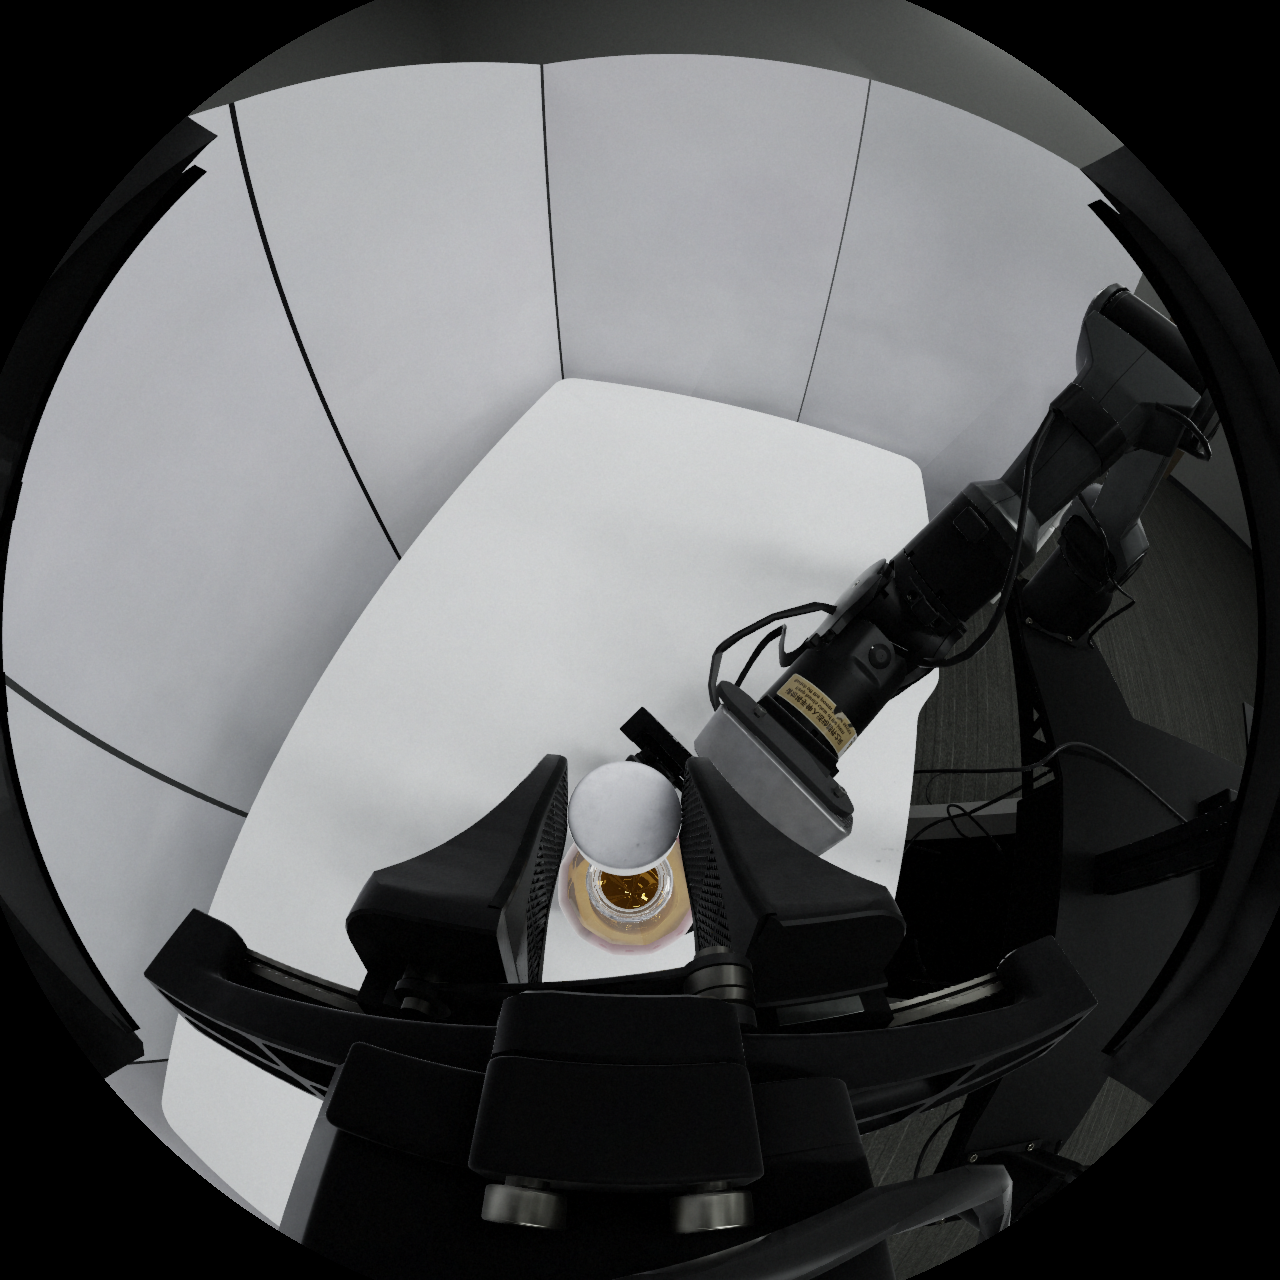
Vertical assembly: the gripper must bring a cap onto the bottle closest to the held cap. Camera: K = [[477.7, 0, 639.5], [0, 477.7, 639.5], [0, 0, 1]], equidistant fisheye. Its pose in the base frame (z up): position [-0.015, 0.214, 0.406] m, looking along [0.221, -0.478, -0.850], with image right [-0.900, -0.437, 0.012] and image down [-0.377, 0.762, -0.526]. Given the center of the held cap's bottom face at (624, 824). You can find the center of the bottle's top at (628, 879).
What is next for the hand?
Swing the cap's top 5° down in the image, pivoting on its lower end. Move the cap 14.8 mm down in the image. Then guide it straight on.
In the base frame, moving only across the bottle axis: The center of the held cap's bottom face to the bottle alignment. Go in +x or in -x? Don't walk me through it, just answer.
-x
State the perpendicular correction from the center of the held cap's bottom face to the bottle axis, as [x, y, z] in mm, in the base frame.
[-7.2, 13.0, 0.0]
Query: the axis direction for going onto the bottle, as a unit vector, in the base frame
[0.00, 0.00, -1.00]
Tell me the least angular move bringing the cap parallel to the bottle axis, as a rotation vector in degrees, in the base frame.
[-5, -2, 0]
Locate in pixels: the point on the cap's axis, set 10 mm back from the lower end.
(624, 814)
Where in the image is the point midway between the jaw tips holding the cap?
(625, 784)
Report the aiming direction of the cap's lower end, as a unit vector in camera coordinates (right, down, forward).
[-0.02, 0.60, 0.80]
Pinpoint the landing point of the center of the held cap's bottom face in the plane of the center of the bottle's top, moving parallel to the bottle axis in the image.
(626, 834)
